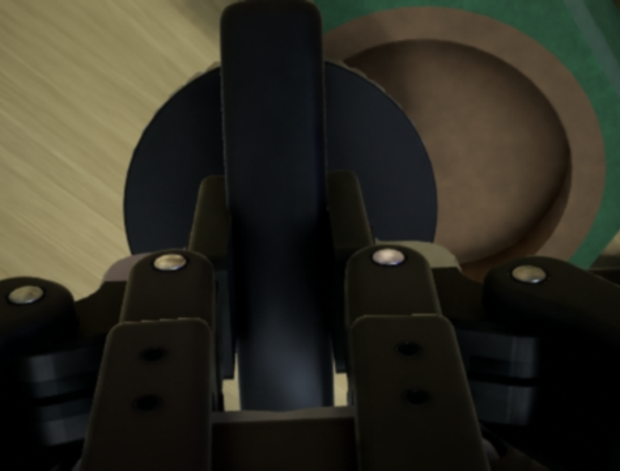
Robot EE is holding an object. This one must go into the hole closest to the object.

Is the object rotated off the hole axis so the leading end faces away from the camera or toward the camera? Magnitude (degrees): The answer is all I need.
away, 20°
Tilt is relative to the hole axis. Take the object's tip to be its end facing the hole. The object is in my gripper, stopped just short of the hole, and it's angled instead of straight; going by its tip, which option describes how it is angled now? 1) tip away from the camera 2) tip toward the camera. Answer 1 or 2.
1
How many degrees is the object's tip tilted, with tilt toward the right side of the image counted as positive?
-8°
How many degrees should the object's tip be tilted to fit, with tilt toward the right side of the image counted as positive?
8°
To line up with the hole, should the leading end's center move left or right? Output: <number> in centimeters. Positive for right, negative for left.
3.16
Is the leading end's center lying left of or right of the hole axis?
left
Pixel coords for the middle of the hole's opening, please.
(423, 175)
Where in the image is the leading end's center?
(281, 192)
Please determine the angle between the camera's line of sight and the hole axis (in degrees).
29°
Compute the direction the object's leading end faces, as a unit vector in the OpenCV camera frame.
[-0.03, -0.28, 0.96]
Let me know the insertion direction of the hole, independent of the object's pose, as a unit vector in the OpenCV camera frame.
[0.20, -0.54, 0.82]
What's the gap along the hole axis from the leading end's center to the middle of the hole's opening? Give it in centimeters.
1.47 cm
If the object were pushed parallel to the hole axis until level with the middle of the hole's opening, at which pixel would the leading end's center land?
(293, 163)
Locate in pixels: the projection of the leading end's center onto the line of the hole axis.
(417, 206)
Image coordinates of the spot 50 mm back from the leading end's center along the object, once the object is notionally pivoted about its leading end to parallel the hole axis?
(224, 321)
